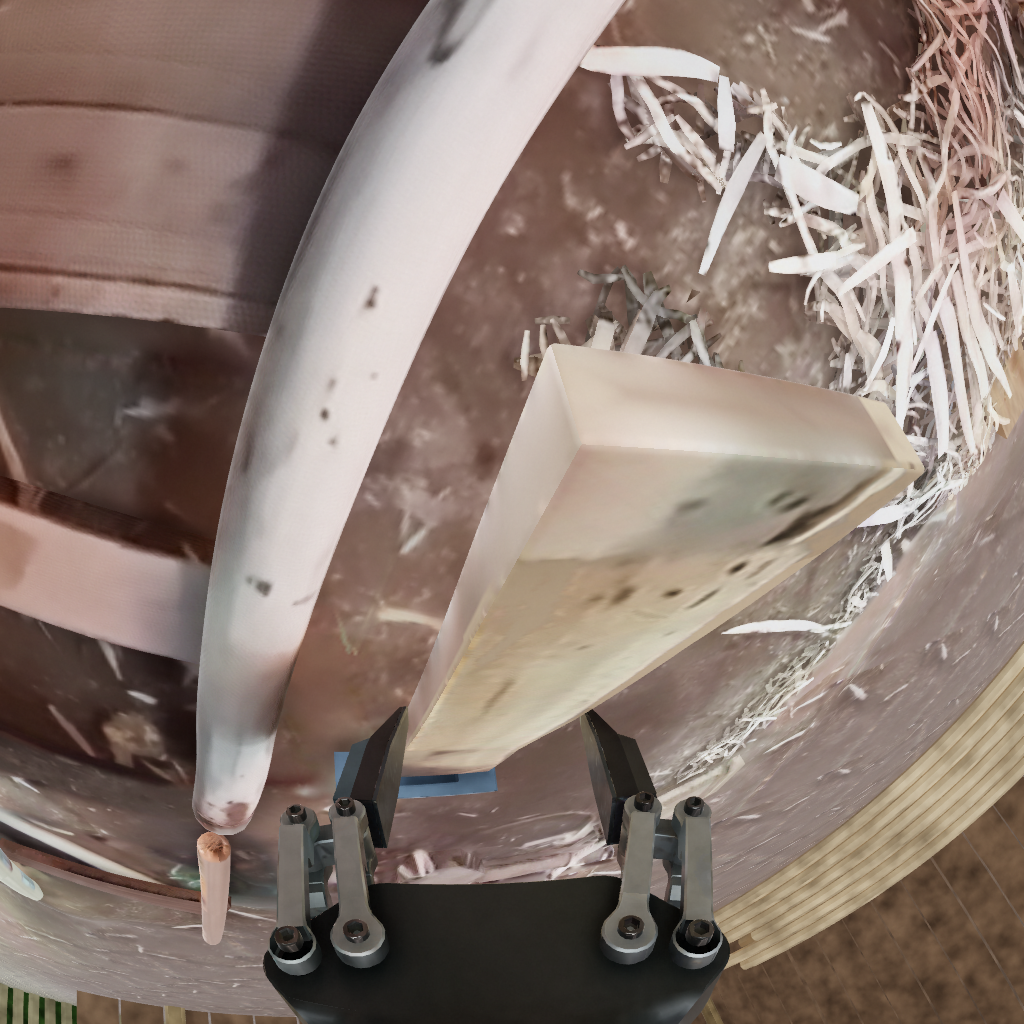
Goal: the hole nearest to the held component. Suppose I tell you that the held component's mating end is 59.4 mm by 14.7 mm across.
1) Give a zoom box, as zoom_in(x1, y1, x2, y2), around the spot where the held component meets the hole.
zoom_in(310, 610, 560, 860)
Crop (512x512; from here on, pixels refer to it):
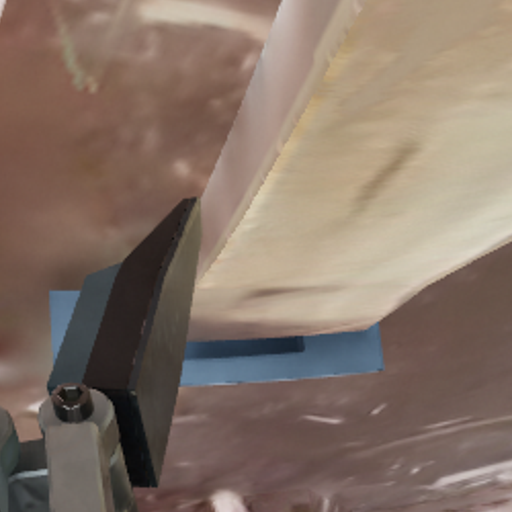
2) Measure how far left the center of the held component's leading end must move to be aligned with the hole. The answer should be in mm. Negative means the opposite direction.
18.5
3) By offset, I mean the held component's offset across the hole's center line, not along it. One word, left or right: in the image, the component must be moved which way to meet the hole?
left
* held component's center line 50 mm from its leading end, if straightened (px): [292, 299]
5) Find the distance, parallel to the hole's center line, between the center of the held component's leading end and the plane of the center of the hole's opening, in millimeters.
Unclear from nearly end-on: roughly 0 to 16 mm. A side view would help.
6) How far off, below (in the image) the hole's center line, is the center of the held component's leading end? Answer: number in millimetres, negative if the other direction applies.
-6.0
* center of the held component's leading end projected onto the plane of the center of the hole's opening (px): [265, 319]
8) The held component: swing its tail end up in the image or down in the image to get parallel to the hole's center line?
down
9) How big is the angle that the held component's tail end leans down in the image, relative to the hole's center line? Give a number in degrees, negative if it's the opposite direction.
-2
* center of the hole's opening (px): [205, 333]
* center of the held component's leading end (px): [269, 315]
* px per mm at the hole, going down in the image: 3.1
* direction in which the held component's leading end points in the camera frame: [-0.25, 0.55, 0.80]
